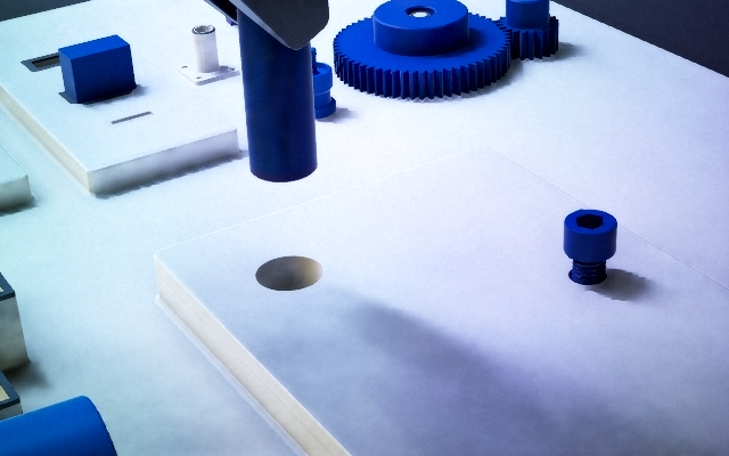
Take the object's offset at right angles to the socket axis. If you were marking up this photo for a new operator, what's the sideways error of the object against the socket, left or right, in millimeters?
Right, 0.8 mm
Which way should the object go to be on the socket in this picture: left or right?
left
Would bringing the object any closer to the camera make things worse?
Yes
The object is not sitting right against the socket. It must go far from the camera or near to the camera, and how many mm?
Far from the camera, by 4.8 mm.
